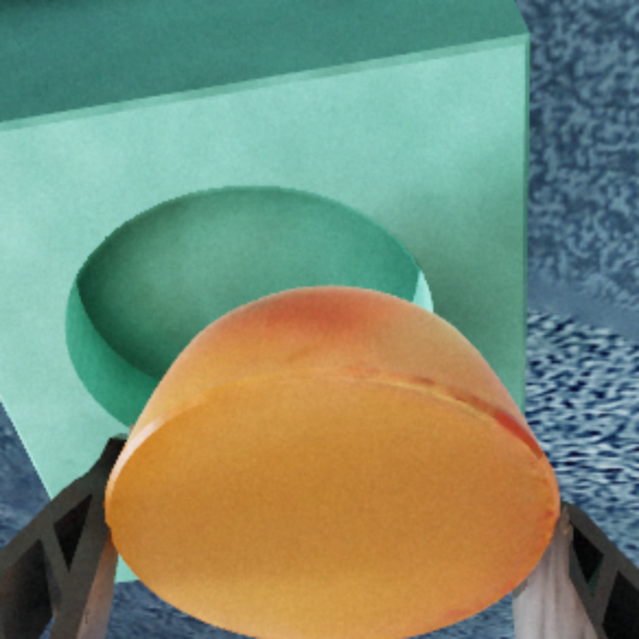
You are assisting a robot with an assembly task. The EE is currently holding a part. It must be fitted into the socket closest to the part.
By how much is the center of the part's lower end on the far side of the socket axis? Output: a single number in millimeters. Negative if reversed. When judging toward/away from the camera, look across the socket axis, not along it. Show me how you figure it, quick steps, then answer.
Leading end at (327, 396), socket at (250, 339)
Gap along the axis ≈ 7.4 mm
Pushed straight in, it lands at (322, 345)
Its miss has a component of 11.0 px further from the camera
Scale that way ≈ 6.98 px/mm
Offset = 11.0 / 6.98 = 1.6 mm
So: 1.6
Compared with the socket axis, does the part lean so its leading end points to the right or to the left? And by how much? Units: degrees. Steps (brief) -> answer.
Leading end at (327, 396)
10 mm back along its center line: (329, 473)
If it were straight, that would be at (335, 472)
The difference has a component of 6.7 px to the left
At about 10.73 px/mm, that's 6.7 / 10.73 = 0.6 mm
Its rear end leans asin(0.6 / 10) = 3° that way, so its leading end points to the right
So: right, 3°
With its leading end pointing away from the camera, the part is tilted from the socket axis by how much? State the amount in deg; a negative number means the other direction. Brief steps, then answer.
Leading end at (327, 396)
10 mm back along its center line: (329, 473)
If it were straight, that would be at (335, 472)
The difference has a component of 0.8 px further from the camera
At about 6.91 px/mm, that's 0.8 / 6.91 = 0.1 mm
Its rear end leans asin(0.1 / 10) = 1° that way, so its leading end points nearer to the camera
So: -1
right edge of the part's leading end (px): (484, 392)
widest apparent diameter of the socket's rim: 368 px
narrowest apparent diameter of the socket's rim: 273 px
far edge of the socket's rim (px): (262, 459)
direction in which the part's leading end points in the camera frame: [0.02, -0.70, 0.72]
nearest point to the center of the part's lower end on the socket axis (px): (251, 390)
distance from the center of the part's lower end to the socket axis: 7.7 mm
